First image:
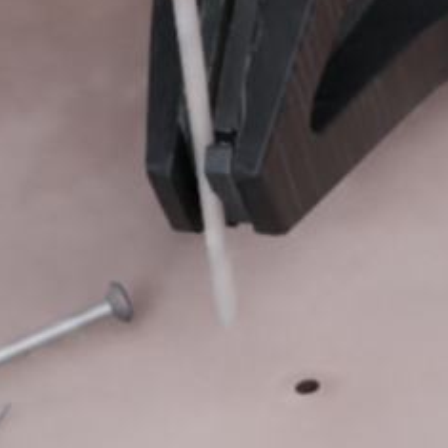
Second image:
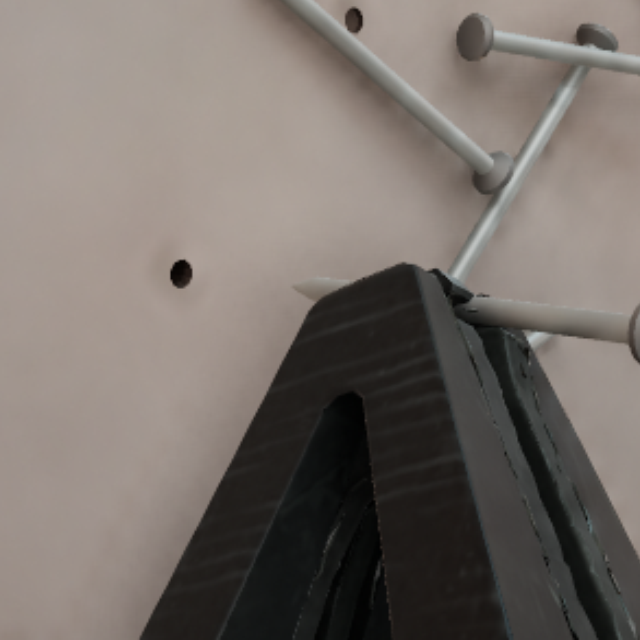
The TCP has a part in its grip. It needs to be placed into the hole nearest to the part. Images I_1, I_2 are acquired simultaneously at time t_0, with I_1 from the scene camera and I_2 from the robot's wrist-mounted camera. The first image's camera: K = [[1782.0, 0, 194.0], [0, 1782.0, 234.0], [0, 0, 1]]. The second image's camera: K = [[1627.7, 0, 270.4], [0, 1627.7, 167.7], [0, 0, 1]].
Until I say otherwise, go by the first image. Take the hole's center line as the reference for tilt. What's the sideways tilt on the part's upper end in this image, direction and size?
Right, 5°
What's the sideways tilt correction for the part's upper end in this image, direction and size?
Left, 5°
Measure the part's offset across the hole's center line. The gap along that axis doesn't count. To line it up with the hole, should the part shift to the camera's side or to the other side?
the camera's side
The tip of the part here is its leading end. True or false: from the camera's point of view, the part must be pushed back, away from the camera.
False
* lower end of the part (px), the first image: (230, 336)
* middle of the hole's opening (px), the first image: (307, 387)
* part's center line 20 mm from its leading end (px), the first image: (205, 155)
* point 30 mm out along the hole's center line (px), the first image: (249, 118)
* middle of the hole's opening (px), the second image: (181, 273)
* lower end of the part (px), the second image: (293, 286)
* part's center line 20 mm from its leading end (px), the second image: (462, 308)
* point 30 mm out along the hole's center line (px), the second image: (452, 305)
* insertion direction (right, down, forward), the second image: [-0.68, -0.03, 0.73]
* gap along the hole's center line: 7 mm
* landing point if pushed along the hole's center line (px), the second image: (237, 279)
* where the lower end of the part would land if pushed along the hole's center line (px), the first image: (243, 395)
